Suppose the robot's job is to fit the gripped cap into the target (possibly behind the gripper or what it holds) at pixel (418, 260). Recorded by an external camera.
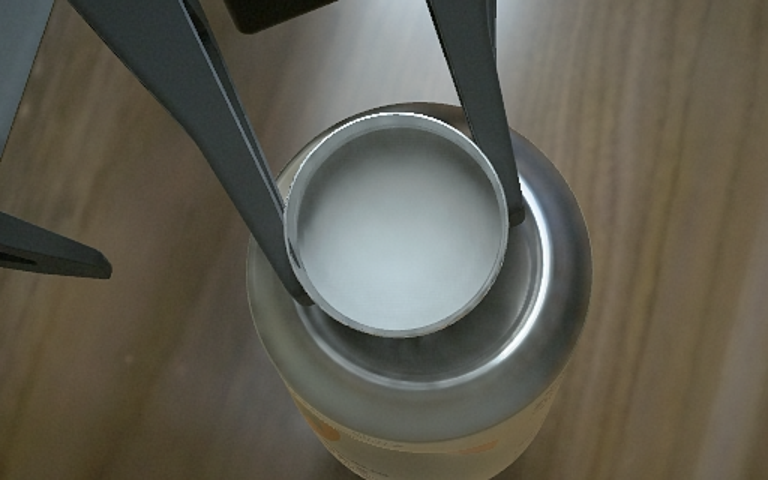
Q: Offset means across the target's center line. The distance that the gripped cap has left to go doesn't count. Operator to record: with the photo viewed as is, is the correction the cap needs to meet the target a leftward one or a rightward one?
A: Rightward

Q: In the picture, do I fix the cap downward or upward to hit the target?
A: Fix it downward in the picture.

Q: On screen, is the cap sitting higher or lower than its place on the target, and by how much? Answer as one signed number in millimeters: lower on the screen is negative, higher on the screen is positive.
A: +3 mm

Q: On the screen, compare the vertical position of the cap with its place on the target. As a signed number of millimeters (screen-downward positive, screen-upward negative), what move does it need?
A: +3 mm

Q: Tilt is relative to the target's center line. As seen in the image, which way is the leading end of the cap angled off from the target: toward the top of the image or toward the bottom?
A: top
